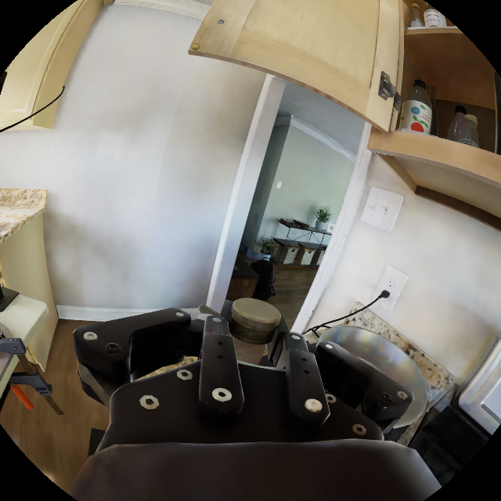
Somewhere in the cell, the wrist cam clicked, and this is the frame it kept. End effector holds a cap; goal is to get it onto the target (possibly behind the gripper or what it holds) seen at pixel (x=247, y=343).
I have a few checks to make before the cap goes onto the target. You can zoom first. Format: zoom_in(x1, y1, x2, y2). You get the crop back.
zoom_in(210, 290, 310, 390)
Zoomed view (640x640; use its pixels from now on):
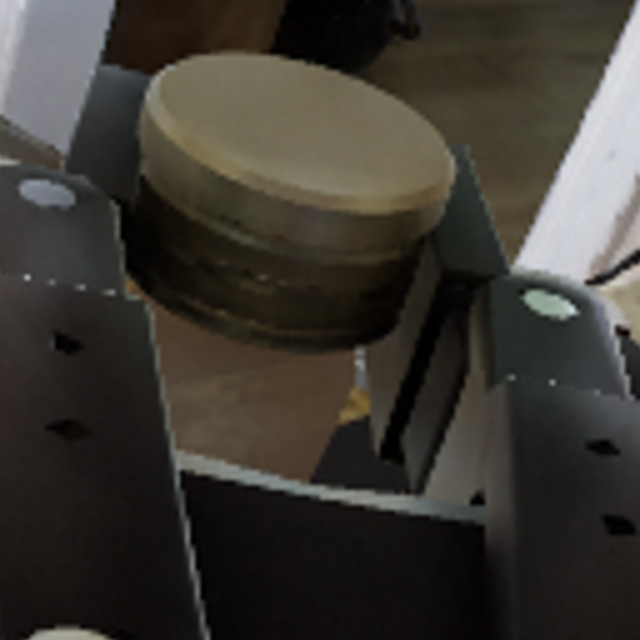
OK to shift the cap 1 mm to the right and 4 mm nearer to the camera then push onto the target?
No. Swing the cap's rear end 3 deg to the right and 9 deg nearer to the camera, pivoting on its lower end. Then make that move, and slide it straight on.
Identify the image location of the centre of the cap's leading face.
x=261, y=263
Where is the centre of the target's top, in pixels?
x=240, y=342
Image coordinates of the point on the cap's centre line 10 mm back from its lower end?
x=287, y=180
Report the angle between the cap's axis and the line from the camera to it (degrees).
60
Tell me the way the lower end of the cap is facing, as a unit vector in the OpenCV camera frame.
[-0.25, 0.95, 0.16]
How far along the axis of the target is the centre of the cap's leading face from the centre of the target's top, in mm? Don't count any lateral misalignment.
8 mm
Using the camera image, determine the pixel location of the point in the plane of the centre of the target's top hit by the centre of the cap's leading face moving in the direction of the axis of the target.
x=240, y=317
